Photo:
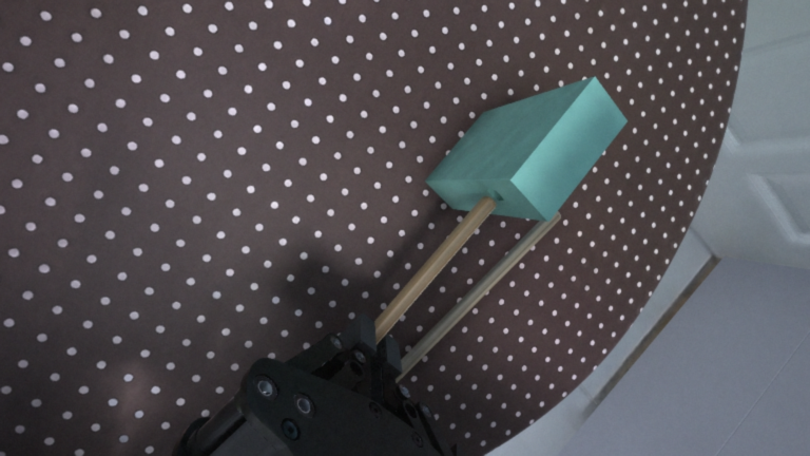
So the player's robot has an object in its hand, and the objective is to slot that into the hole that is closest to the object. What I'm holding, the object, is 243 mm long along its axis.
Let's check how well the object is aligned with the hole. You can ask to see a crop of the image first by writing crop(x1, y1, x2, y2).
crop(420, 150, 530, 260)
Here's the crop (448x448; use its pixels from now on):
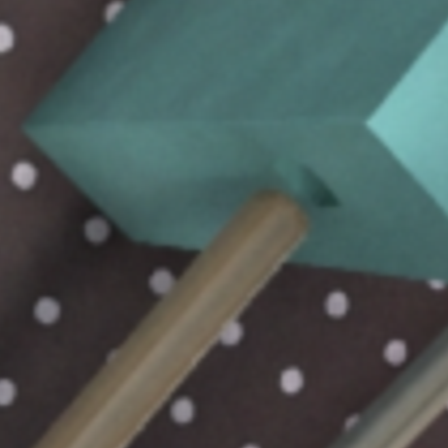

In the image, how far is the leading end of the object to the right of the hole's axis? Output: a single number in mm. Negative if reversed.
0.0

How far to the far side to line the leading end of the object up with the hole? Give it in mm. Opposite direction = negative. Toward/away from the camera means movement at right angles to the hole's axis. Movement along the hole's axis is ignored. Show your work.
Leading end at (289, 201), hole at (305, 182)
Gap along the axis ≈ 1.9 mm
Pushed straight in, it lands at (301, 187)
Its miss has a component of 6.6 px to the far side
Scale that way ≈ 3.45 px/mm
Offset = 6.6 / 3.45 = 1.9 mm
Final answer: -1.9

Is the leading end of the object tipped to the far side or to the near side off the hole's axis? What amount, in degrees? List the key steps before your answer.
If it were straight, the object would be seen about 71° from end-on
It's seen about 75° from end-on
Its back end leans 75 - 71 = 4° to the far side, so its leading end points to the near side
Final answer: 4 degrees to the near side

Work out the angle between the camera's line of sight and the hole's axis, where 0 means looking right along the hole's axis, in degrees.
71

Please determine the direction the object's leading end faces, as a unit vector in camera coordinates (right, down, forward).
[0.66, -0.75, 0.07]

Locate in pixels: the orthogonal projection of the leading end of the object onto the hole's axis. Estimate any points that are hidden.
(294, 197)
